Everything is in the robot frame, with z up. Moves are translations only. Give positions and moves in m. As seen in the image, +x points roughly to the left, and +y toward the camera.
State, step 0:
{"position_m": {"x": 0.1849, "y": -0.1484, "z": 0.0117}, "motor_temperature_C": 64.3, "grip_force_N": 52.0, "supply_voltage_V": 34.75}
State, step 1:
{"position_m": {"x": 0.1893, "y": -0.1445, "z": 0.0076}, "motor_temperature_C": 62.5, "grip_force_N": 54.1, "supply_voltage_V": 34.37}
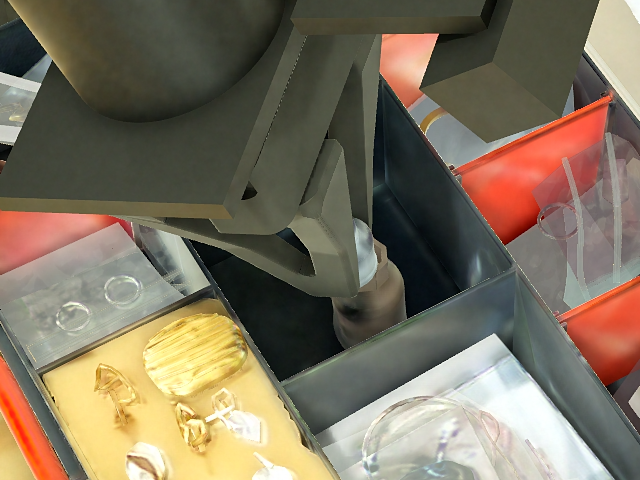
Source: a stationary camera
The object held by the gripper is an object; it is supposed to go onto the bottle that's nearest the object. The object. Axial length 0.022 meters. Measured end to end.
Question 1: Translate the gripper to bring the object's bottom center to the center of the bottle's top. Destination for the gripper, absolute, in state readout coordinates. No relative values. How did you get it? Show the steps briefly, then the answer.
Now at {"x": 0.1893, "y": -0.1445, "z": 0.0076}
Move by {"x": -0.0055, "y": -0.0038, "z": -0.0022}
x: 0.1893 - 0.0055 = 0.1838
y: -0.1445 - 0.0038 = -0.1483
z: 0.0076 - 0.0022 = 0.0054
Answer: {"x": 0.1838, "y": -0.1483, "z": 0.0054}
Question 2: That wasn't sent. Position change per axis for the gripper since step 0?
{"x": 0.0044, "y": 0.0039, "z": -0.0041}
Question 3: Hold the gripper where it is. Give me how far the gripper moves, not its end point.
{"x": 0.0000, "y": 0.0000, "z": 0.0000}
